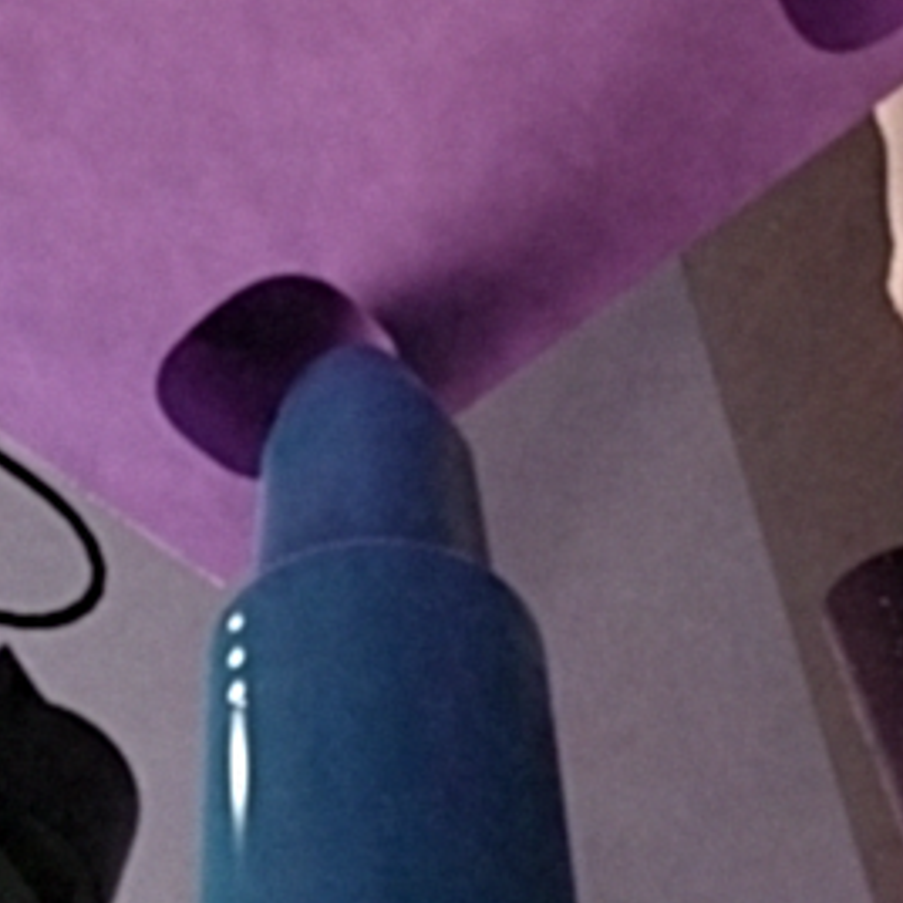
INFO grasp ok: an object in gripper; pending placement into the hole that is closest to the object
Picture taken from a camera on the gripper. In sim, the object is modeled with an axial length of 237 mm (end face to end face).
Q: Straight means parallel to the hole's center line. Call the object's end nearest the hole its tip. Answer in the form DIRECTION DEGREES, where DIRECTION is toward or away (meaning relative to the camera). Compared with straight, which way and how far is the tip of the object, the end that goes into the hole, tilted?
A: away 4.7
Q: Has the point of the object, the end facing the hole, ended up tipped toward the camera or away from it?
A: Away from it
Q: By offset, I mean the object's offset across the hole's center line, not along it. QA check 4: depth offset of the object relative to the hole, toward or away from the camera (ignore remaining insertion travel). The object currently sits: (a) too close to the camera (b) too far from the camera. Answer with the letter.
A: b
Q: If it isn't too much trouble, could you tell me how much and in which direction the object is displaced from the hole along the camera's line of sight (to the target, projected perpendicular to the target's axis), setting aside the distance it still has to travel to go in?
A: 3.0 mm away from the camera
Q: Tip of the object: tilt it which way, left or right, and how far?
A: 10.2° to the left
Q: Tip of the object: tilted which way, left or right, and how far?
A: 10.2° to the right
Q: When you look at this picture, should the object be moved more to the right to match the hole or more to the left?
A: left
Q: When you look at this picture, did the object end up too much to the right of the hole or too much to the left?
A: right
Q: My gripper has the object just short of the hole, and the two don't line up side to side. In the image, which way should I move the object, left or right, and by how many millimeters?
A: Left, 8.3 mm
